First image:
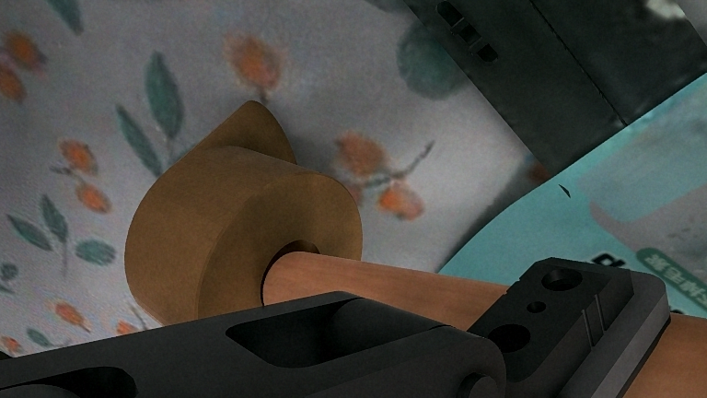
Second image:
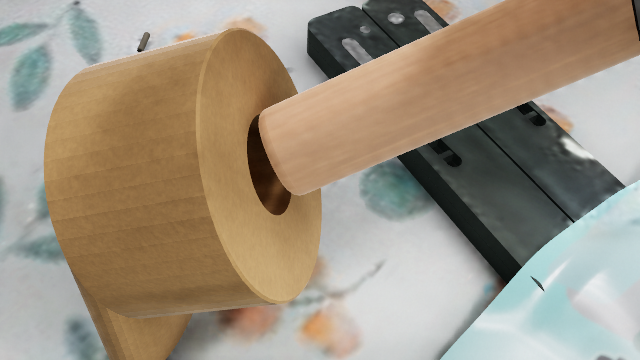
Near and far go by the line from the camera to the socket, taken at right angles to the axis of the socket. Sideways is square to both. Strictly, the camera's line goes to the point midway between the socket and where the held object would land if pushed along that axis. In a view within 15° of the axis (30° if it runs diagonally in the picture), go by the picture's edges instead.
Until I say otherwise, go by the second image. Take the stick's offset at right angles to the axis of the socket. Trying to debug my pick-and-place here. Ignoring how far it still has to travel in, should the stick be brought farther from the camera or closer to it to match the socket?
Farther
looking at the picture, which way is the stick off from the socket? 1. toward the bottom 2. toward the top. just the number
2
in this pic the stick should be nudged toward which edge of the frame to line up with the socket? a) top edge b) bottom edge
b
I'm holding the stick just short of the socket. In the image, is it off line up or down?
up
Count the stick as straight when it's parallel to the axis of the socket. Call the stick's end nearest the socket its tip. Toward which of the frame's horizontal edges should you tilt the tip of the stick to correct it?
Toward the top edge
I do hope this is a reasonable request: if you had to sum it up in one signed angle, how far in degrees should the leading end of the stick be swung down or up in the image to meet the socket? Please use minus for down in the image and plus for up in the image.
+13°
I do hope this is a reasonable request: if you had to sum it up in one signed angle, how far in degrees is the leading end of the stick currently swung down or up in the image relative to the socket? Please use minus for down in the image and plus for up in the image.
-13°
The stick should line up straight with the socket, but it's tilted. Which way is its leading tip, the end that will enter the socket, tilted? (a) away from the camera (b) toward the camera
b
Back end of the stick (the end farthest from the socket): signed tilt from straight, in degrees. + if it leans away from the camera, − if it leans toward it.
11°
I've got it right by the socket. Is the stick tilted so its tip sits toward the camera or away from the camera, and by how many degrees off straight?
Tip toward the camera, 11°
